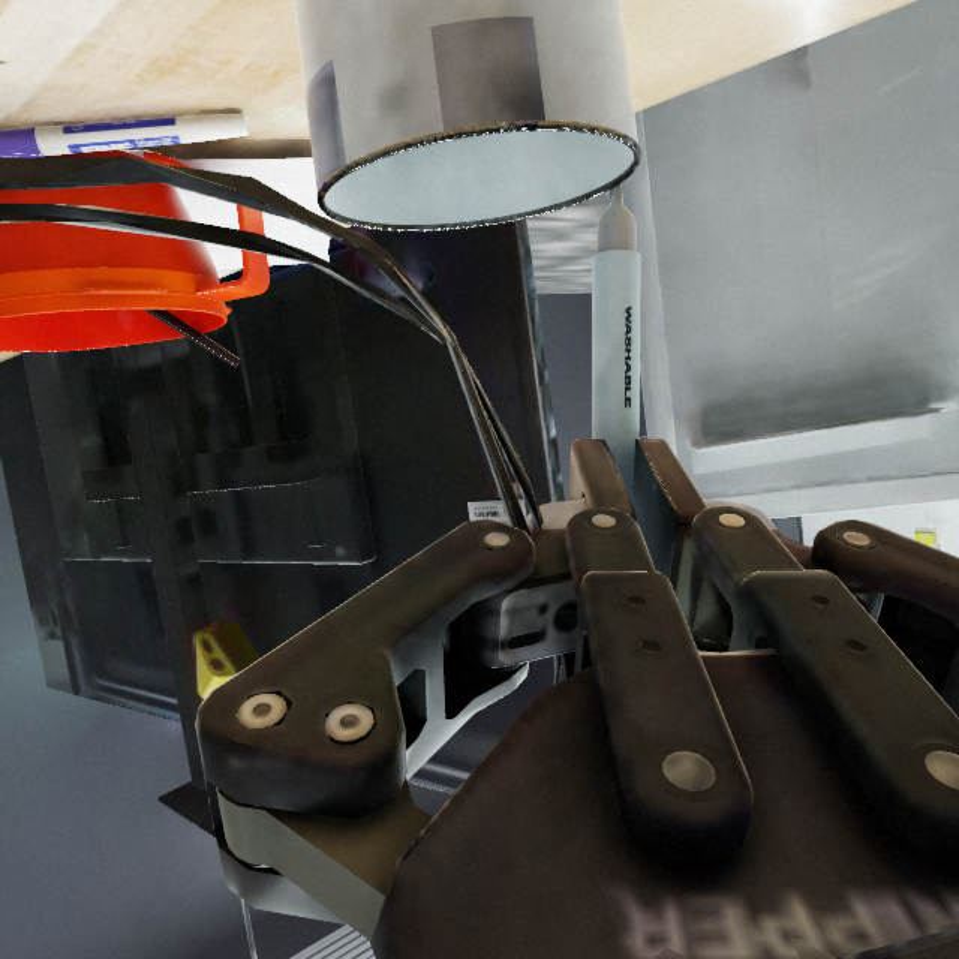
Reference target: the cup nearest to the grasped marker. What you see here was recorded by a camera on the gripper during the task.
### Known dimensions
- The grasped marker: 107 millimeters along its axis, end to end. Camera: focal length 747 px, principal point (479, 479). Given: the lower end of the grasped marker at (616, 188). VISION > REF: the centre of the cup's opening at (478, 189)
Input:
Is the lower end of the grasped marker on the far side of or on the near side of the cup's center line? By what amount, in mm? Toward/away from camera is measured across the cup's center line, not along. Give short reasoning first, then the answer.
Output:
Leading end at (616, 188), cup at (478, 189)
Gap along the axis ≈ 5.2 mm
Pushed straight in, it lands at (614, 164)
Its miss has a component of 2.9 px to the near side
Scale that way ≈ 1.28 px/mm
Offset = 2.9 / 1.28 = 2.3 mm
Answer: near side, 2.3 mm
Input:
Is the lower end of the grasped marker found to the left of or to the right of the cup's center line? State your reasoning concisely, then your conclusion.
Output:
Leading end at (616, 188), cup at (478, 189)
Gap along the axis ≈ 5.2 mm
Pushed straight in, it lands at (614, 164)
Its miss has a component of 137.3 px right
Scale that way ≈ 4.49 px/mm
Offset = 137.3 / 4.49 = 30.6 mm
Answer: right
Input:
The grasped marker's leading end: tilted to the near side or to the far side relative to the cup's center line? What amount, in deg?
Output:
far side, 5°
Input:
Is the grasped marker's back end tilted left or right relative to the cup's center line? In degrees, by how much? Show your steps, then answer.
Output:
Leading end at (616, 188)
50 mm back along its center line: (614, 415)
If it were straight, that would be at (639, 413)
The difference has a component of 26.3 px left
At about 4.51 px/mm, that's 26.3 / 4.51 = 5.8 mm
Its back end leans asin(5.8 / 50) = 7° that way, so its leading end points right
Answer: left, 7°
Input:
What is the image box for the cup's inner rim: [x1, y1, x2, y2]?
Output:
[325, 130, 634, 230]
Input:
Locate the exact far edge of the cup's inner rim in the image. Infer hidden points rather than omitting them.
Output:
(494, 224)
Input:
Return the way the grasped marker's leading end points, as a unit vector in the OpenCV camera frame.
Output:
[0.00, -1.00, -0.04]
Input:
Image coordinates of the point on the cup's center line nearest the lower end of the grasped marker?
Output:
(481, 213)
